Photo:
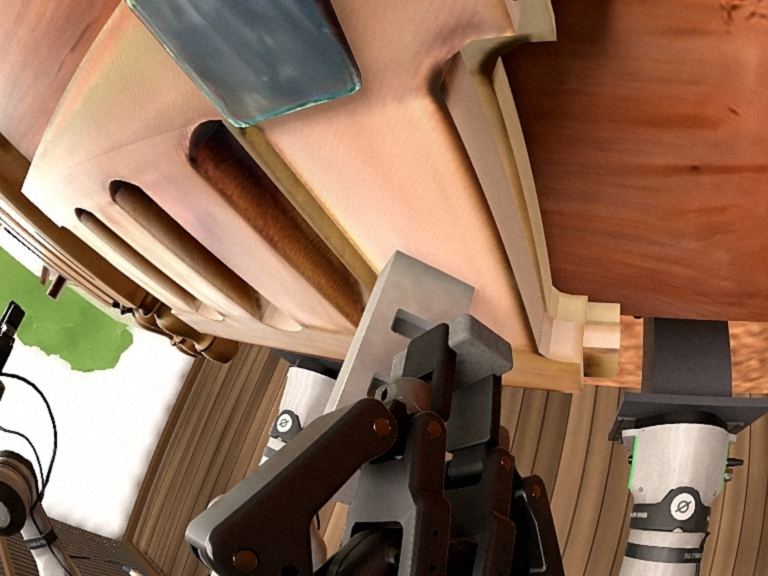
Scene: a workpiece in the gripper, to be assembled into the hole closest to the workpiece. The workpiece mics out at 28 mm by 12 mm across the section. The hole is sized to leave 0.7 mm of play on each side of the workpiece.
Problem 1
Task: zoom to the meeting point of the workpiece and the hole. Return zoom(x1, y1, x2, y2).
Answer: zoom(300, 290, 520, 510)
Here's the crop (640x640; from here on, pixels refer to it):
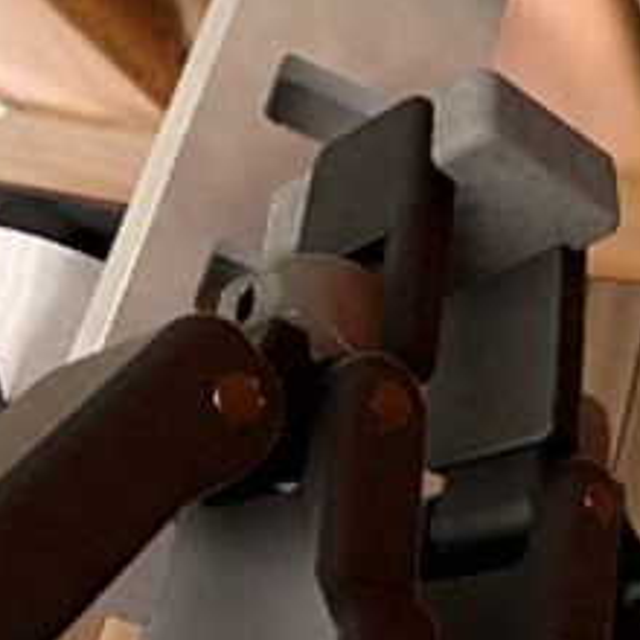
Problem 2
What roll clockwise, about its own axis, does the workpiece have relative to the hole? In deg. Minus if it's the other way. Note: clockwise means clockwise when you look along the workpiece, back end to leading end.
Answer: -2
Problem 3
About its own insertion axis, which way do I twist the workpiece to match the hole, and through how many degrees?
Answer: Clockwise, through 2 degrees.
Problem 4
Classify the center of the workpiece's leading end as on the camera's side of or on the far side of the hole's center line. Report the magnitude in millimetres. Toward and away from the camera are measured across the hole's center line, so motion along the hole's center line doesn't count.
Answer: 0 mm
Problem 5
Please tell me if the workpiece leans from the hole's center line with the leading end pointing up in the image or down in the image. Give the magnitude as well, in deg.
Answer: 5° down
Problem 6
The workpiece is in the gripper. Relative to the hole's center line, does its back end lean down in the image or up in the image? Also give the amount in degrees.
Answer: 5° up
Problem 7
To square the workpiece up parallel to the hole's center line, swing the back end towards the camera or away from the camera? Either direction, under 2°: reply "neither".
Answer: Towards
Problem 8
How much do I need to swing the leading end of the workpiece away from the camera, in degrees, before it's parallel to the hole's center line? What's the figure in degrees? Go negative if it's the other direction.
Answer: +25
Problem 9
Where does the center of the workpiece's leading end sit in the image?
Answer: [334, 268]
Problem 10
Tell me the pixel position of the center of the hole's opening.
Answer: [284, 305]
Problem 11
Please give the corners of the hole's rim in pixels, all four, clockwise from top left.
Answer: [217, 235], [373, 299], [350, 372], [190, 309]
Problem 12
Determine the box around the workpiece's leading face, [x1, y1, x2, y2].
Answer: [256, 195, 402, 338]
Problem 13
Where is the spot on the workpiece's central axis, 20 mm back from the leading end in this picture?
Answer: [433, 216]
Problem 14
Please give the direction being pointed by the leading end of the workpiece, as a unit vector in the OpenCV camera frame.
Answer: [-0.61, 0.50, 0.61]
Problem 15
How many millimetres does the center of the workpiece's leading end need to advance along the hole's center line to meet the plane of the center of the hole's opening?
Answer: 26 mm
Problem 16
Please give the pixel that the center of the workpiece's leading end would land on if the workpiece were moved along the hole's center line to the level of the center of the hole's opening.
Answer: [277, 291]
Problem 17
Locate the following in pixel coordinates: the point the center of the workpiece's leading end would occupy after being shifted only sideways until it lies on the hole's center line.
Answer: [342, 284]
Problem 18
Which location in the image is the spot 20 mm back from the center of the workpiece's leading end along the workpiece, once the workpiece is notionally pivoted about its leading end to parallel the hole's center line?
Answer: [390, 245]
